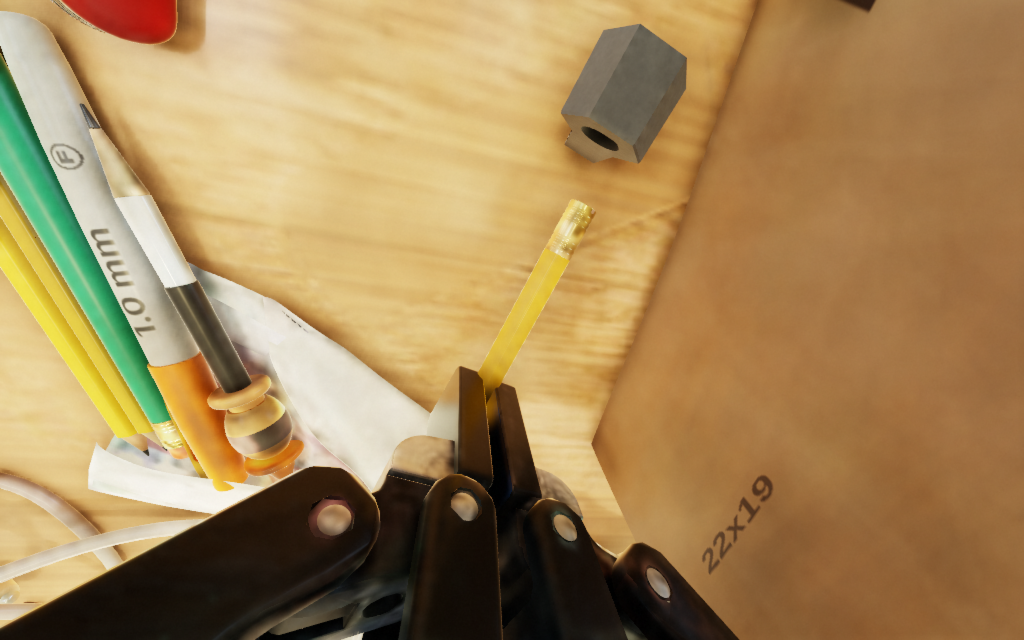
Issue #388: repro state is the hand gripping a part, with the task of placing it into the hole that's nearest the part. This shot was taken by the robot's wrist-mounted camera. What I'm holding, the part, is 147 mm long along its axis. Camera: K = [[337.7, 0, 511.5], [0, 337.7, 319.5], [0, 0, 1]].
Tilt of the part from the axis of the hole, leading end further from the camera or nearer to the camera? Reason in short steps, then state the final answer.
If it were straight, the part would be seen about 86° from end-on
It's seen about 80° from end-on
Its tail end leans 86 - 80 = 6° nearer to the camera, so its leading end points further from the camera
So: Further

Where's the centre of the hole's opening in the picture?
(600, 139)

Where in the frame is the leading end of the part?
(584, 206)

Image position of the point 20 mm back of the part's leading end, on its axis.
(545, 277)

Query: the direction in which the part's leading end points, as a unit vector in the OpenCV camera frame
[0.47, -0.86, -0.20]

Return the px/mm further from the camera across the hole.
1.1

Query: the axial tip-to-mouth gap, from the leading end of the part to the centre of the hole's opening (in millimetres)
14.8

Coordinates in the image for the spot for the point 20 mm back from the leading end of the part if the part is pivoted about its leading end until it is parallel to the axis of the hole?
(543, 275)

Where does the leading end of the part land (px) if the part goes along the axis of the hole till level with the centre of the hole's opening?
(618, 148)

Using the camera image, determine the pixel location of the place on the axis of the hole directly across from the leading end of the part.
(567, 196)
